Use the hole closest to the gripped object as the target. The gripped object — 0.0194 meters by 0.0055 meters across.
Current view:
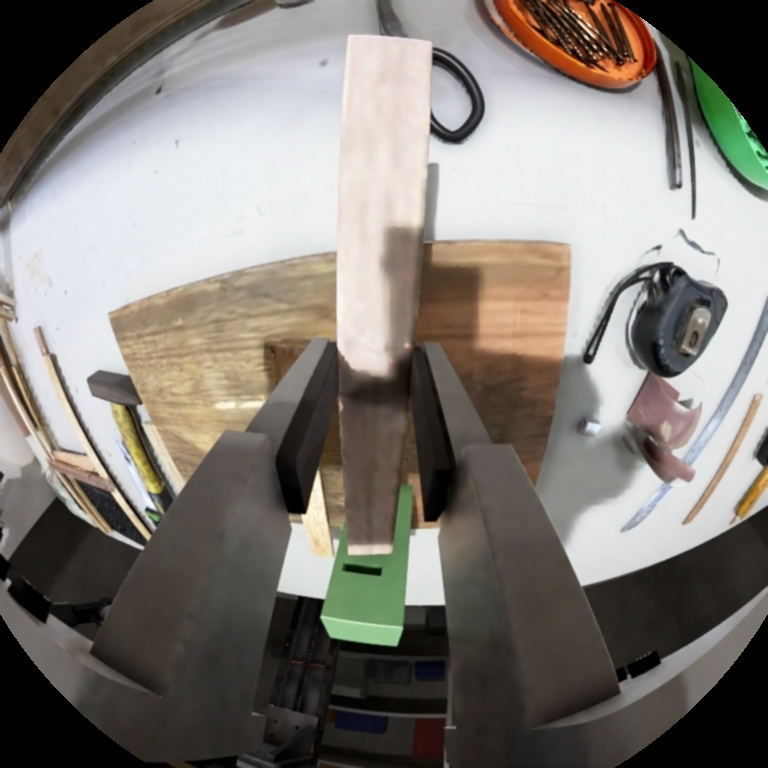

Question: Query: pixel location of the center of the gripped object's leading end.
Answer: [370, 549]
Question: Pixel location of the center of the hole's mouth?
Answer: [362, 568]
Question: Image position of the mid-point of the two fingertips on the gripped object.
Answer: [375, 364]
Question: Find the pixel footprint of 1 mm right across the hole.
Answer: 2.0
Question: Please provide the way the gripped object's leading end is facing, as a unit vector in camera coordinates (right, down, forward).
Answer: [-0.04, 0.88, 0.48]
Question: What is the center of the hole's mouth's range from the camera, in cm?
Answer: 16.7 cm
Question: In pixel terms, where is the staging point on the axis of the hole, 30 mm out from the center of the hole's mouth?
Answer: [360, 539]
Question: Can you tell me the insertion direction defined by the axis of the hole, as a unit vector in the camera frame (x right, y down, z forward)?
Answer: [-0.03, 0.87, 0.49]
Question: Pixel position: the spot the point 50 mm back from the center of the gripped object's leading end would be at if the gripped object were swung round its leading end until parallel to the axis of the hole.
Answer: [370, 475]
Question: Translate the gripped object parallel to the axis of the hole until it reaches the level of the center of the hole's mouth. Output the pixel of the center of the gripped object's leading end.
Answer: [370, 572]
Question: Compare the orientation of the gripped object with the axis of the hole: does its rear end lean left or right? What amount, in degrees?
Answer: right, 1°
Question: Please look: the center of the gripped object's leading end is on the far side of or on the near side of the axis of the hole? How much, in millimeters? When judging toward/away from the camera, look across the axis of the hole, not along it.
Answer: near side, 2.2 mm
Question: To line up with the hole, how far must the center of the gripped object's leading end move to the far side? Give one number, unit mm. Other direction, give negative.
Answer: 2.2
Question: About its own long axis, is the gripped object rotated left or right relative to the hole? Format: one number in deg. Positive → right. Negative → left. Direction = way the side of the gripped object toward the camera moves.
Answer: 11
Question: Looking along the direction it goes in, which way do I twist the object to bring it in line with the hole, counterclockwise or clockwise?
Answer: Twist it 11° clockwise.
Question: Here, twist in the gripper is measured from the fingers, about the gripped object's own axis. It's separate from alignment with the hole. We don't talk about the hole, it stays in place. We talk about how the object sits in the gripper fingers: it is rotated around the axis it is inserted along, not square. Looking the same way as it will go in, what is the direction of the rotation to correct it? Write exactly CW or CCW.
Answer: CW
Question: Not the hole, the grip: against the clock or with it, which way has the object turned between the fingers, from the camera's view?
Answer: against
